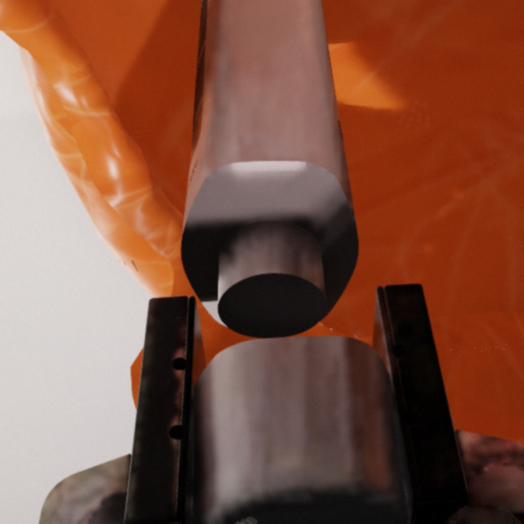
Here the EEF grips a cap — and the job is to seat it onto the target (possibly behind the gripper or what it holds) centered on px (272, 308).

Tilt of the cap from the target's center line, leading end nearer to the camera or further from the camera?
nearer
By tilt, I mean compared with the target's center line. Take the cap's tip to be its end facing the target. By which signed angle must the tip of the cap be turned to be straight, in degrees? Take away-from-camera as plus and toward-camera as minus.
+8°
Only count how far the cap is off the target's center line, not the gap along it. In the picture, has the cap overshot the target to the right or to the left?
It has overshot to the right.
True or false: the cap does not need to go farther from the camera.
True
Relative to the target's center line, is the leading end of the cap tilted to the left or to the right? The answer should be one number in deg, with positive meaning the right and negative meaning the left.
-1
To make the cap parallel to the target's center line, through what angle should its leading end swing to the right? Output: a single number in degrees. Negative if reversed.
1
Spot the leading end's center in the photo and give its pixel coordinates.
(291, 404)
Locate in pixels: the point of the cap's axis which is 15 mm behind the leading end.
(297, 504)
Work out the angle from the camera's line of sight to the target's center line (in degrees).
53°
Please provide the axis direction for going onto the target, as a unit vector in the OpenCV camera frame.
[-0.07, -0.69, 0.72]
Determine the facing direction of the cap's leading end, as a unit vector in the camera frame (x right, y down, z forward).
[-0.08, -0.79, 0.61]
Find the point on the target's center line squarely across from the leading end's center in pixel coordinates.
(275, 396)
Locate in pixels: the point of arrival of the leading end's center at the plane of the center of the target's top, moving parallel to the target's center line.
(287, 317)
